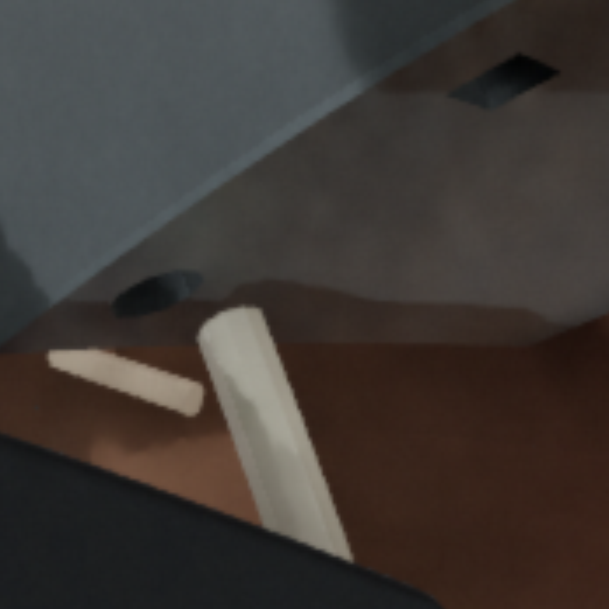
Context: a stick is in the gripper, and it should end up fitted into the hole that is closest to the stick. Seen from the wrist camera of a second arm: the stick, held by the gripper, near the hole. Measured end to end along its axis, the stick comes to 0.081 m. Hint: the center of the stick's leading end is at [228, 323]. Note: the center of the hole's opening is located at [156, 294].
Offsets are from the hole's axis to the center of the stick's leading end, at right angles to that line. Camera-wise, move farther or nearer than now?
Nearer
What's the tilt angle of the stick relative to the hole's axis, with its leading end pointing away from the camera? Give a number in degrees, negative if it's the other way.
8
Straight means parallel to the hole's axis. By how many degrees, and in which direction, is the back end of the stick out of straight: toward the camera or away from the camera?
8°, toward the camera
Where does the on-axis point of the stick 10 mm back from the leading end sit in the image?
[283, 472]
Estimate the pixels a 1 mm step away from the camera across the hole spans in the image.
5.2
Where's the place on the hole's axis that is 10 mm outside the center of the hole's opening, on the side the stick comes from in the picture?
[208, 451]
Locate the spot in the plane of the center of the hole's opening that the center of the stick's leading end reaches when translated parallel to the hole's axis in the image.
[215, 286]
